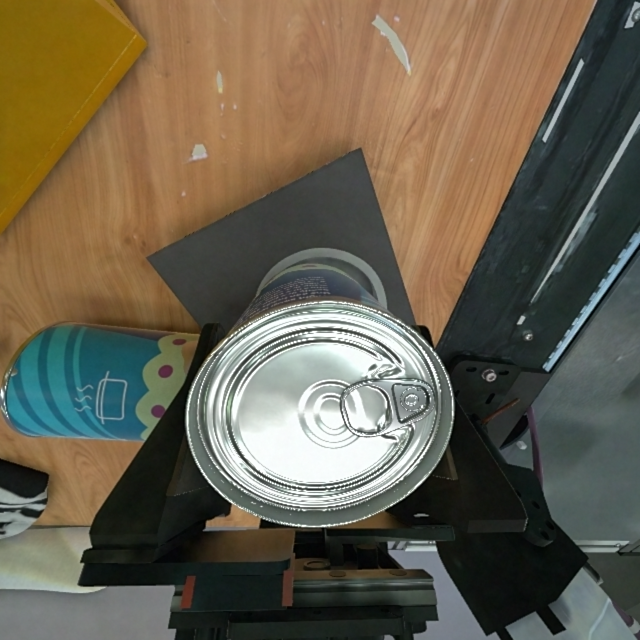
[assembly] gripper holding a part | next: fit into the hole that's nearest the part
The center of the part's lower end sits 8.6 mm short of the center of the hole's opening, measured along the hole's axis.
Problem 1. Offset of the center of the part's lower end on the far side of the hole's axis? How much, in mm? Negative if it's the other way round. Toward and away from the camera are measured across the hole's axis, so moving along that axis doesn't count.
1.2
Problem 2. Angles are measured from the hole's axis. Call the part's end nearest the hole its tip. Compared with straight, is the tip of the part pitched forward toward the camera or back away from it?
The tip is pitched back away from the camera.
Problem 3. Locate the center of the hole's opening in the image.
(321, 314)
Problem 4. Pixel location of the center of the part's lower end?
(312, 322)
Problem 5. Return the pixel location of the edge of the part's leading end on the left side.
(253, 328)
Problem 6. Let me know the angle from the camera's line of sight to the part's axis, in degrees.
18°
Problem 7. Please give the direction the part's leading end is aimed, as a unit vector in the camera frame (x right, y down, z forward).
[-0.06, -0.30, 0.95]
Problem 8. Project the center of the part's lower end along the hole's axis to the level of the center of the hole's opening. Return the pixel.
(312, 316)
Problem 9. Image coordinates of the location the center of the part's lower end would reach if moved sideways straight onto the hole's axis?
(322, 320)
